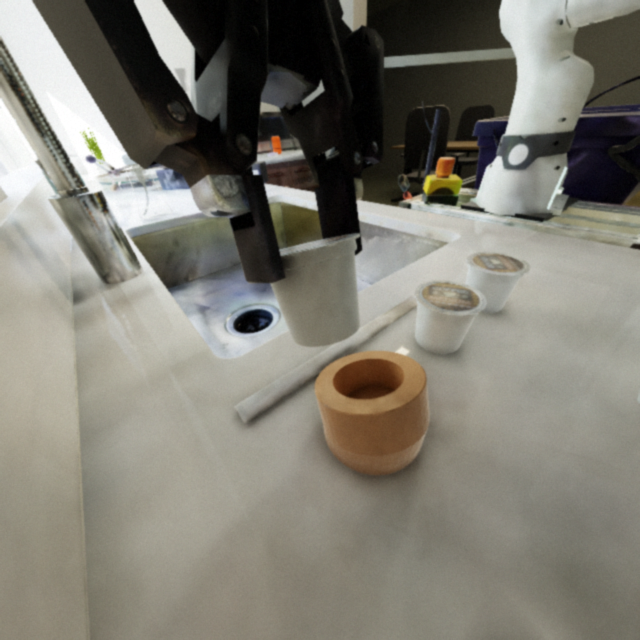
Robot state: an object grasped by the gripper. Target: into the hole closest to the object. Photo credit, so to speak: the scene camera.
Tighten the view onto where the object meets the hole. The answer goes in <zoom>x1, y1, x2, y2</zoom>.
<zoom>190, 170, 520, 500</zoom>
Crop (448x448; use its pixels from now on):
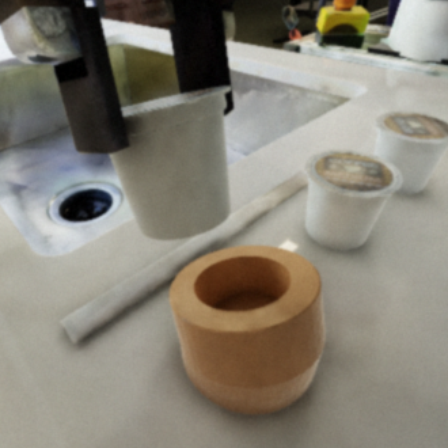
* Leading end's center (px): [184, 218]
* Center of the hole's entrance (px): [240, 280]
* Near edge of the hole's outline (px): [249, 310]
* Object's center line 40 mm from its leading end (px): [161, 116]
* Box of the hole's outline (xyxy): [193, 256, 291, 311]
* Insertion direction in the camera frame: [0.21, 0.92, 0.32]
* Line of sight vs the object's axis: 68°
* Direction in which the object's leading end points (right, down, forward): [0.22, 0.92, 0.34]
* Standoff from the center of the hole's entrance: 34 mm
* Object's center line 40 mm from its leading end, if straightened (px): [162, 116]
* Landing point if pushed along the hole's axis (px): [201, 292]
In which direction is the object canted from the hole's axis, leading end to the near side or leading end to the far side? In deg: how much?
Far side, 1°
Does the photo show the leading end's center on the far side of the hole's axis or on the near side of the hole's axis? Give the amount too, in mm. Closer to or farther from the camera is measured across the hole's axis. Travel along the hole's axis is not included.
Near side, 4 mm
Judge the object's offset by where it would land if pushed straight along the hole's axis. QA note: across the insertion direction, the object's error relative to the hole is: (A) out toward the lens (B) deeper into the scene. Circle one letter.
A
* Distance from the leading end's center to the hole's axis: 18 mm
